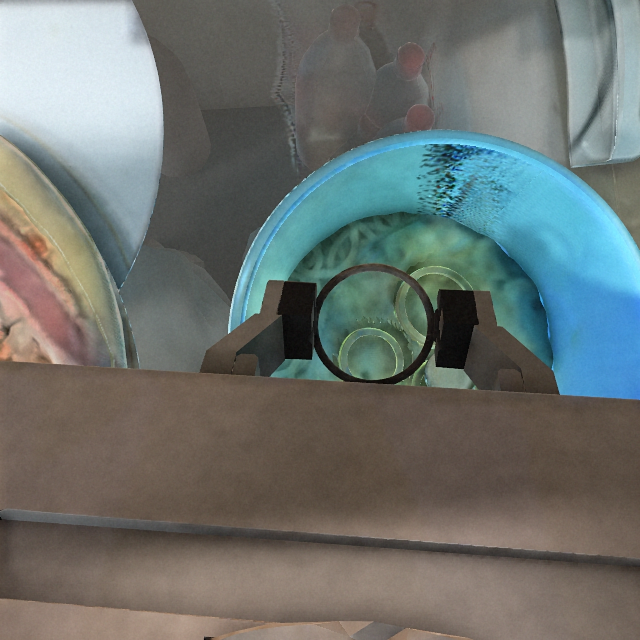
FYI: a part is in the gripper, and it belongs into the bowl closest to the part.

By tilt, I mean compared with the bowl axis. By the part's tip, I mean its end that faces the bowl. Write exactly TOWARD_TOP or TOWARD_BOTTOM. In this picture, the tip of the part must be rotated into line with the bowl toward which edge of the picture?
TOWARD_BOTTOM

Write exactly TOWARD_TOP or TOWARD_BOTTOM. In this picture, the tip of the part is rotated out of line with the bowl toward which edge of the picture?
TOWARD_TOP

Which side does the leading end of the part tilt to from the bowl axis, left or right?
Right

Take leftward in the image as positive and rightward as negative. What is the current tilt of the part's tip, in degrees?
-6.1°

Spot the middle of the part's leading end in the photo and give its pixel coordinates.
(372, 325)

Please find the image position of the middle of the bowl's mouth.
(450, 339)

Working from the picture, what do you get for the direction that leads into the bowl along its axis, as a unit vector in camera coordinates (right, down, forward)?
[-0.04, 0.11, 0.99]

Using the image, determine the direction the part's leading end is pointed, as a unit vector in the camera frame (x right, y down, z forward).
[0.07, -0.04, 1.00]

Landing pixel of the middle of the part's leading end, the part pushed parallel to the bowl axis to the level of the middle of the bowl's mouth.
(359, 335)
